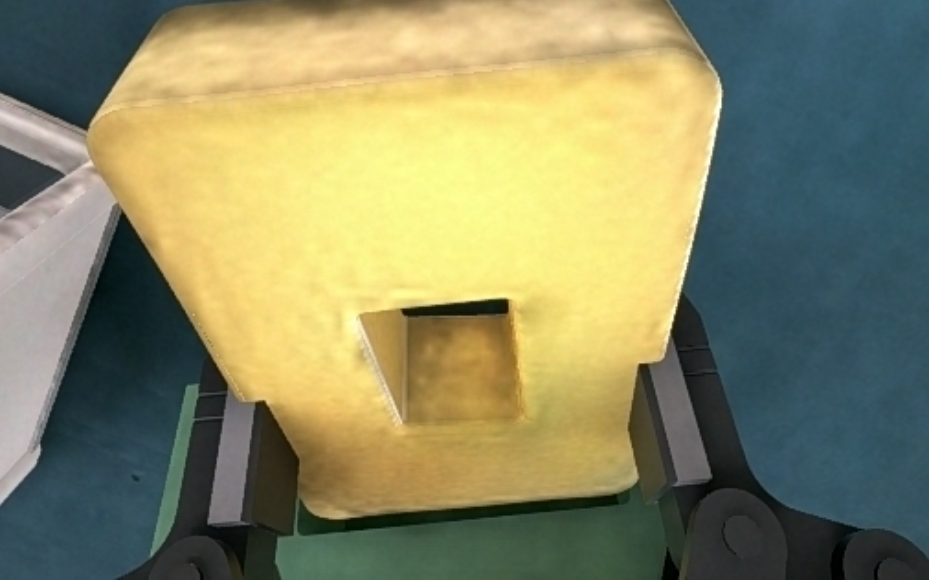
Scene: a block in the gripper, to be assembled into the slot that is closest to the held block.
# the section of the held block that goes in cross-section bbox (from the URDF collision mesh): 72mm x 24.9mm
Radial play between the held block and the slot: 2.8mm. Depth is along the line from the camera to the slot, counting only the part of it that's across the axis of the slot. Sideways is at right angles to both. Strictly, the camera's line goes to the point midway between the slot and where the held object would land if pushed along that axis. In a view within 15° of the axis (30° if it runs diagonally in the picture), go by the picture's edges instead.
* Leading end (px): (471, 452)
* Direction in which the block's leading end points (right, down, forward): [0.09, 0.77, 0.64]
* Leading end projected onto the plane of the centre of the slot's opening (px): (474, 457)
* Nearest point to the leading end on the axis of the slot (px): (453, 443)

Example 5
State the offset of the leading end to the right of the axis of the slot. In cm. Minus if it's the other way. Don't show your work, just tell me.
0.26

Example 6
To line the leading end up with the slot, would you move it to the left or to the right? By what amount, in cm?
Left, 0.26 cm

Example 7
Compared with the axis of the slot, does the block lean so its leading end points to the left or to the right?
Left

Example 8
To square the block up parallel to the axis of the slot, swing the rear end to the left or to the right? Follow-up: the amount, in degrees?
Left, 8°

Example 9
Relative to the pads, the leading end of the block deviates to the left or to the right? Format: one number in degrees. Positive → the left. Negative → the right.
0

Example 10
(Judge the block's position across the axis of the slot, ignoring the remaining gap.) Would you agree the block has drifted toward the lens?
Yes

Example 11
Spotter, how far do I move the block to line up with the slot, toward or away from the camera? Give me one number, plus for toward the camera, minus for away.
-4.0 mm

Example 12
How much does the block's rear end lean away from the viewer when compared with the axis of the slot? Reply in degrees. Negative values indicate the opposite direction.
7

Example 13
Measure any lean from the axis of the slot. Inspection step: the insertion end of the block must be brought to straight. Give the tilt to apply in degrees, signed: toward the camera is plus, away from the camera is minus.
-7°

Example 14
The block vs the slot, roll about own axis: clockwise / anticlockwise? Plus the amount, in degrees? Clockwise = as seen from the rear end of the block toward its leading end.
Anticlockwise, 1°

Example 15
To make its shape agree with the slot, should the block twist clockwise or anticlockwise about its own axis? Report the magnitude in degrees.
Clockwise, 1°
